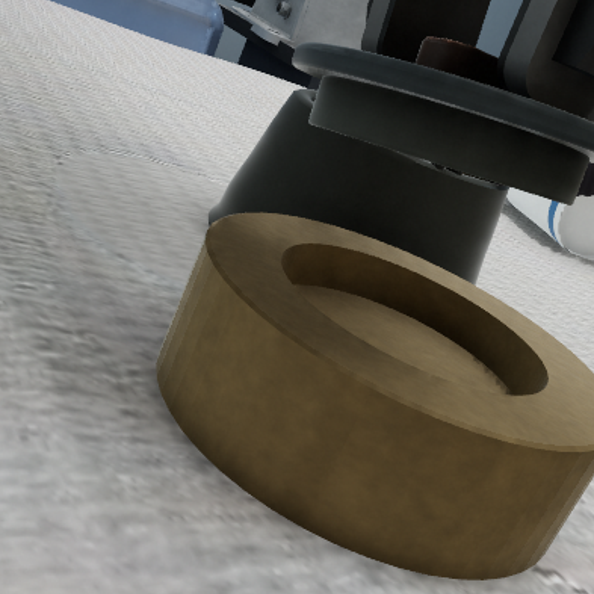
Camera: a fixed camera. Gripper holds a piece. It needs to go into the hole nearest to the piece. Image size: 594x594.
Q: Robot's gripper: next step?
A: Swing the piece's upper end 7 degrees right and 8 degrees towards the camera, pivoting on its lower end. Shift the piece 9.0 mm right and 33.1 mm away from the camera. Then guide it straight in.
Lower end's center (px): (437, 164)
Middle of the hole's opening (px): (414, 312)
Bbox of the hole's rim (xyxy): [281, 243, 548, 395]
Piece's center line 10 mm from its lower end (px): (456, 109)
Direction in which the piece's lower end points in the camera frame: [-0.29, 0.93, 0.20]
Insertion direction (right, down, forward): [-0.38, 0.86, 0.34]
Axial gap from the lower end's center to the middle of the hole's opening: 36.9 mm
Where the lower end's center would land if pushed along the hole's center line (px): (353, 337)
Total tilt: 11 degrees
